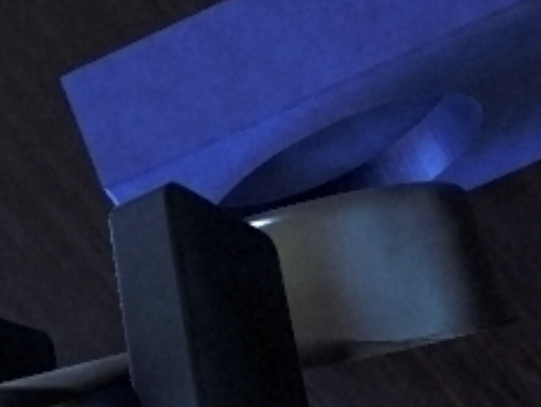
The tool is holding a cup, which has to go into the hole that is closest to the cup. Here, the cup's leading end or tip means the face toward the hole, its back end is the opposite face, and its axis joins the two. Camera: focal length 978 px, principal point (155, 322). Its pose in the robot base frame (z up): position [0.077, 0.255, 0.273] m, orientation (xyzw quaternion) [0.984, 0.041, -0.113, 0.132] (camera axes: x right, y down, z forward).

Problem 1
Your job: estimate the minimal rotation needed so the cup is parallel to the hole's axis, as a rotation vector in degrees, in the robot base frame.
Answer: [-10, 0, 12]
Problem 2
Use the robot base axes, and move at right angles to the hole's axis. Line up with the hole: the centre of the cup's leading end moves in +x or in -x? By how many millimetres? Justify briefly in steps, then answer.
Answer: Move right ≈ 8.4 mm, along [0.86, 0.50, -0.12]
Move away from the camera ≈ 14.8 mm, along [0.11, -0.41, -0.90]
x: 8.4 × 0.86 + 14.8 × 0.11 = 8.9 mm
Final answer: 8.9 mm +x
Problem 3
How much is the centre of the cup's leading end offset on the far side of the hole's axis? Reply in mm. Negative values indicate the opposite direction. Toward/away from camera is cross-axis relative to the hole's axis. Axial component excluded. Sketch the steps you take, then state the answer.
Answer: Leading end at (308, 222), hole at (342, 182)
Gap along the axis ≈ 9.3 mm
Pushed straight in, it lands at (288, 176)
Its miss has a component of 28.3 px towards the camera
Scale that way ≈ 1.91 px/mm
Offset = 28.3 / 1.91 = 14.8 mm
Final answer: -14.8
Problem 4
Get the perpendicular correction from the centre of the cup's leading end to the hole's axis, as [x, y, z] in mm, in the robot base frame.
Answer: [8.9, -1.9, -14.4]
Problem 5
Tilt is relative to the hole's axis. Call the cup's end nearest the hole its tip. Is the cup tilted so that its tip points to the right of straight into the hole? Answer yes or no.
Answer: yes
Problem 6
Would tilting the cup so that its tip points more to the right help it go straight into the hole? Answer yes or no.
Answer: no
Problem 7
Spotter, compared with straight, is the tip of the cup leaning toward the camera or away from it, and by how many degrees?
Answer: Toward the camera, 10°
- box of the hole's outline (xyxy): [206, 92, 482, 254]
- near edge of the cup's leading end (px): (288, 203)
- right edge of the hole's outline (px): (483, 115)
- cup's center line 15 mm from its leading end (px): (328, 306)
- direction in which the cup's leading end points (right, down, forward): [-0.21, -0.98, 0.07]
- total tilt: 16°
